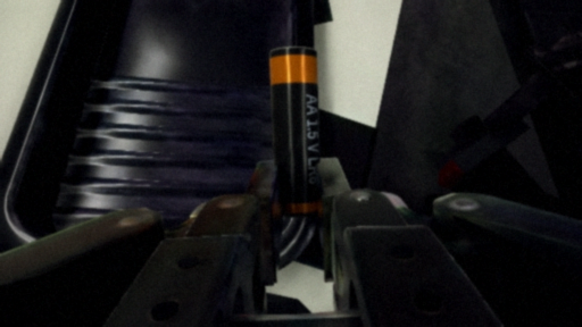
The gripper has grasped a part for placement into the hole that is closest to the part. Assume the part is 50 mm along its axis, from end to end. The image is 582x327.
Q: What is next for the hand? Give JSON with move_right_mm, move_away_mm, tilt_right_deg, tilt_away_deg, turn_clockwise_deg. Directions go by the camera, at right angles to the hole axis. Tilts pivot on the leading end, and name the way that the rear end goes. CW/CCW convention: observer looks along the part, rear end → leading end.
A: {"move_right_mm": 2.4, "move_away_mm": -1.9, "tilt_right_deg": 16, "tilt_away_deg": -2, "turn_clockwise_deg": 0}
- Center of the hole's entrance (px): (279, 315)
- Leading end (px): (298, 216)
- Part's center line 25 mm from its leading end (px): (297, 136)
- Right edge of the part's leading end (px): (320, 216)
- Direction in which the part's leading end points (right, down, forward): [0.02, 1.00, 0.09]
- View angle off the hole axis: 59 deg
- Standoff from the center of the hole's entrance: 32.6 mm
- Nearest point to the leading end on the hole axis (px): (306, 220)
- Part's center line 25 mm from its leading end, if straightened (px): (320, 139)
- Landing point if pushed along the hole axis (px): (272, 310)
